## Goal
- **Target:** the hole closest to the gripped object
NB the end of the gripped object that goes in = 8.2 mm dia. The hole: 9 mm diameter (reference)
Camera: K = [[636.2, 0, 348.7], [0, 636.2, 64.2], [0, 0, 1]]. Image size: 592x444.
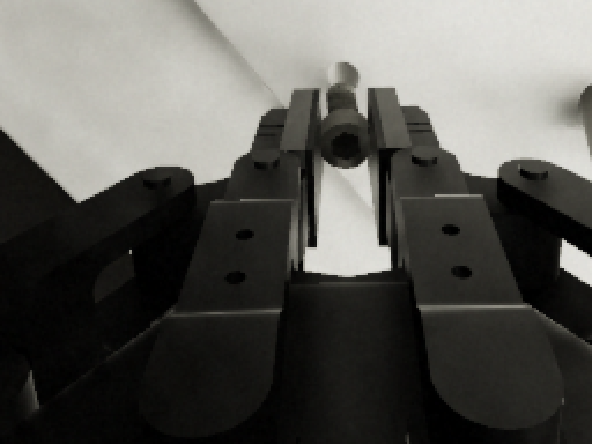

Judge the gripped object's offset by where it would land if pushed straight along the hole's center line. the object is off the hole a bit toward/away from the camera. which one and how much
away, 2 mm
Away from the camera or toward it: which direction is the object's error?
Away from the camera.
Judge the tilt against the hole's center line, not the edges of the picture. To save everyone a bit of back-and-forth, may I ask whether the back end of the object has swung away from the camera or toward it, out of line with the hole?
Toward
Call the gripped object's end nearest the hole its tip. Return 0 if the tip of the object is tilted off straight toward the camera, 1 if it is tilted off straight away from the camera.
1
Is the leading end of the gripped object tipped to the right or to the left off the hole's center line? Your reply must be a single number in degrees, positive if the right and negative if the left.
-11
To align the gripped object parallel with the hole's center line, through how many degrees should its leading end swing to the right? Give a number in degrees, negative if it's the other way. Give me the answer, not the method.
11
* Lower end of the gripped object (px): (341, 95)
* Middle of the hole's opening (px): (343, 76)
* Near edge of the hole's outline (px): (348, 63)
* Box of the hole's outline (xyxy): [328, 62, 359, 89]
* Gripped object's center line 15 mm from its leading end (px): (343, 120)
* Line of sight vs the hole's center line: 33 degrees
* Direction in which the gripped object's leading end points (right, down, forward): [-0.05, -0.39, 0.92]
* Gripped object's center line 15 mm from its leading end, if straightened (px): (329, 125)
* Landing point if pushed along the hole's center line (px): (345, 84)
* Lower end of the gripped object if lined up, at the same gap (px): (339, 86)
